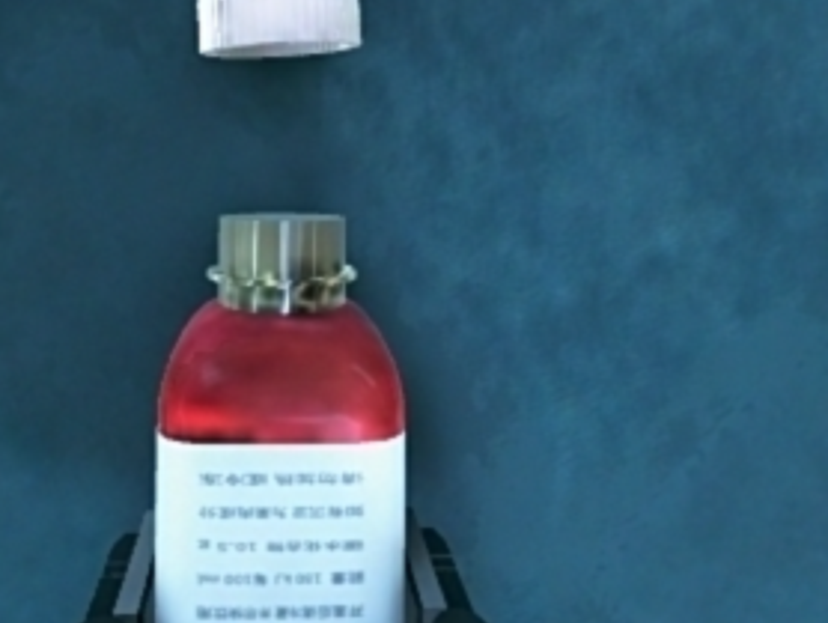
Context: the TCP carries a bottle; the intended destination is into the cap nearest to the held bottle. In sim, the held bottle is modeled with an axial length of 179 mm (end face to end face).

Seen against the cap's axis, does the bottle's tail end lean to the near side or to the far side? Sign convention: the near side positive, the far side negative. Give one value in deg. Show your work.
If it were straight, the bottle would be seen about 100° from end-on
It's seen about 94° from end-on
Its tail end leans 100 - 94 = 6° to the near side, so its leading end points to the far side
Answer: 6
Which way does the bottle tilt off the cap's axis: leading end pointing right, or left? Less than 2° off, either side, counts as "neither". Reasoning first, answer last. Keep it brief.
Leading end at (282, 216)
50 mm back along its center line: (280, 407)
If it were straight, that would be at (293, 398)
The difference has a component of 12.6 px left
At about 3.74 px/mm, that's 12.6 / 3.74 = 3.4 mm
Its tail end leans asin(3.4 / 50) = 4° that way, so its leading end points right
Answer: Right
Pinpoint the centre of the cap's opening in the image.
(281, 50)
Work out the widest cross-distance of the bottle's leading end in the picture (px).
125
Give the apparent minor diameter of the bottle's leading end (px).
8
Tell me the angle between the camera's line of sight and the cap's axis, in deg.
85
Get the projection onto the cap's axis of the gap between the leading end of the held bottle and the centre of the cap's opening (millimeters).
43.0
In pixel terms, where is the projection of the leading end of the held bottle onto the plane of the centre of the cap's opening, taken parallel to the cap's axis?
(272, 52)
